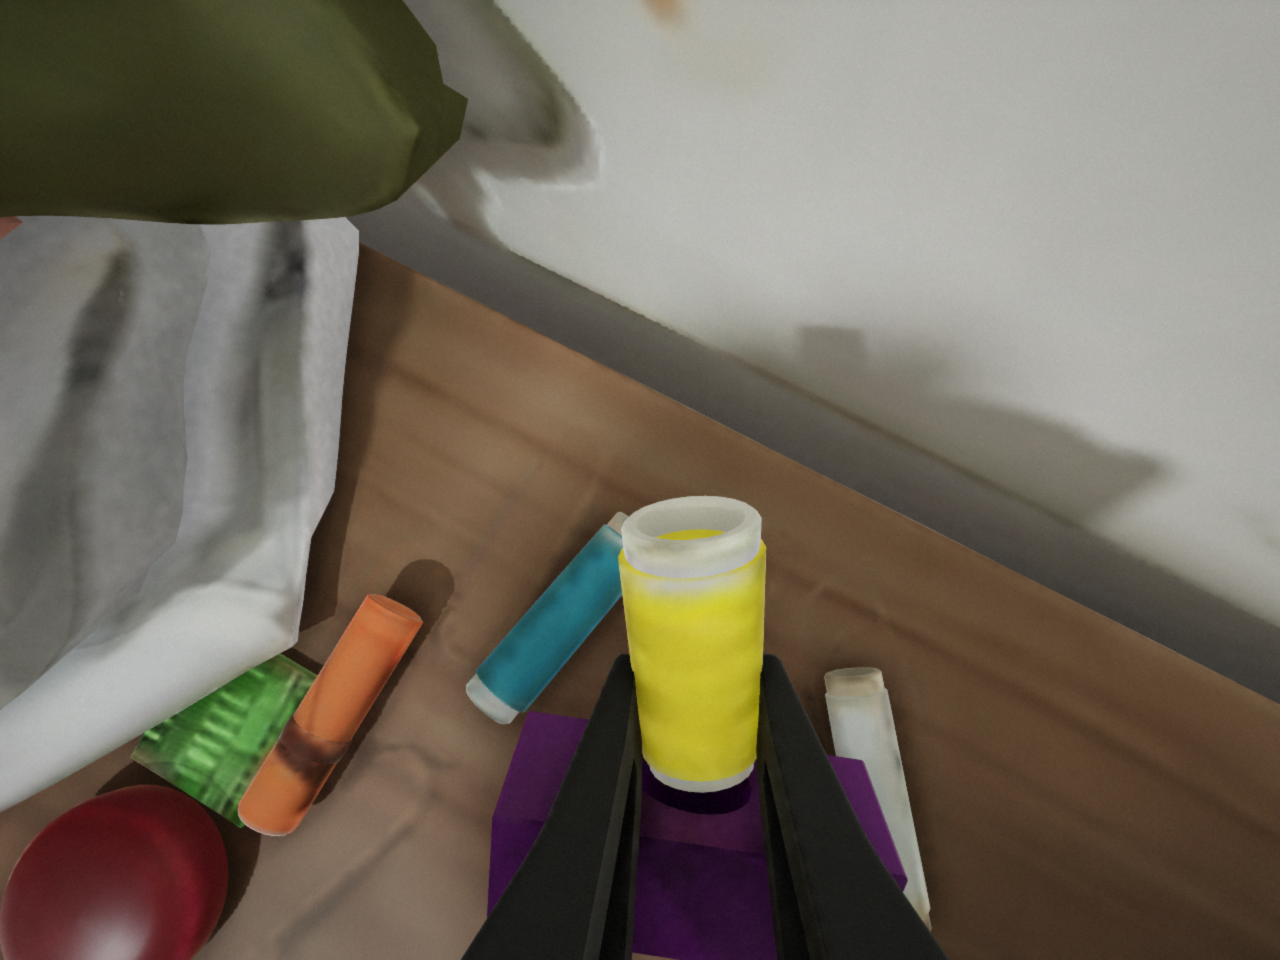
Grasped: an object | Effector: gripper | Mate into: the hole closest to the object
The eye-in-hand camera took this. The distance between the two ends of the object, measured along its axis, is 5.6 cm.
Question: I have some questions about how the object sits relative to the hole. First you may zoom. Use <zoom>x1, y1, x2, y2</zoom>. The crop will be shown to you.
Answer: <zoom>460, 410, 1010, 960</zoom>
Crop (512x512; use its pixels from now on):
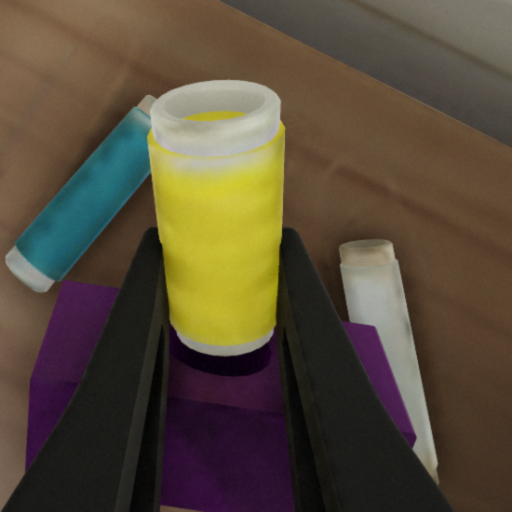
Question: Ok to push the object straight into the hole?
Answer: Not yet. Tilt the object's back end 9° right and 14° farther from the camera, pivoting on its leading end. Move the object 0.7 mm left. Then push it straight in.
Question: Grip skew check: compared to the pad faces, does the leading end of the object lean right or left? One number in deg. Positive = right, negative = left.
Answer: 1
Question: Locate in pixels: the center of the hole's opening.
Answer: (217,346)
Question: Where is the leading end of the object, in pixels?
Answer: (224,330)
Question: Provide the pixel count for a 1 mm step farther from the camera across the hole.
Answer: 4.0
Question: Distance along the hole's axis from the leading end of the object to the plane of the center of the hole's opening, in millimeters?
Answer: 4.3 mm
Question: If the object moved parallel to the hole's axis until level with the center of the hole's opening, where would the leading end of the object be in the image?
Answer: (220,346)
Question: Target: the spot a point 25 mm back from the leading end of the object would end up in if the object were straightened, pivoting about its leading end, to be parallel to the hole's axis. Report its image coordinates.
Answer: (247,225)
